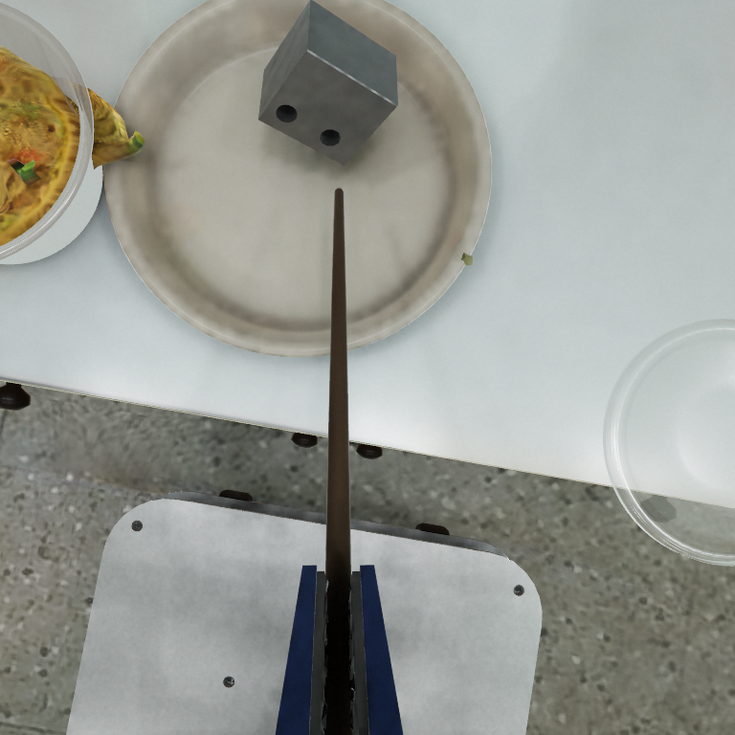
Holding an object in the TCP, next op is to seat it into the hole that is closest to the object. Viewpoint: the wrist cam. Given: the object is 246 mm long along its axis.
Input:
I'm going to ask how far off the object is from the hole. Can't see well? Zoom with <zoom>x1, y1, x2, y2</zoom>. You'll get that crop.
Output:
<zoom>240, 80, 380, 220</zoom>
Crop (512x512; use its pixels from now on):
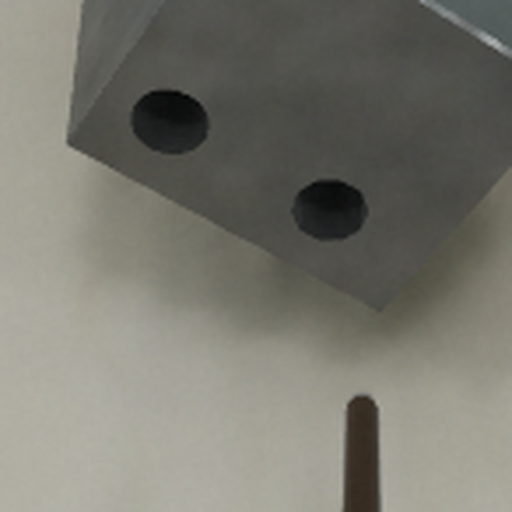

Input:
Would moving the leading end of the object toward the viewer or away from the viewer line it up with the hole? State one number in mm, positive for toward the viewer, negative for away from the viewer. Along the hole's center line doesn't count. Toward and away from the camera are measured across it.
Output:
+0.3

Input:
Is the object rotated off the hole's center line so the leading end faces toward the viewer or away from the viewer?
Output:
Away

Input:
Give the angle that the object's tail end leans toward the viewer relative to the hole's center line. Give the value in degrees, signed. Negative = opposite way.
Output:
+8

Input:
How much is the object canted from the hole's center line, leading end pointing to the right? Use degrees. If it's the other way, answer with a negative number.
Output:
-1
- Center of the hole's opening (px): (329, 210)
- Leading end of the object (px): (362, 402)
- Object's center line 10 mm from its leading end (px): (362, 455)
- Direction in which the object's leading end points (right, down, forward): [-0.02, -0.79, 0.61]
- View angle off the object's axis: 37 degrees
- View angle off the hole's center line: 41 degrees

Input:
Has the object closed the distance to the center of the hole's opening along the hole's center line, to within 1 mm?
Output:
No
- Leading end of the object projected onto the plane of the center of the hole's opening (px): (366, 214)
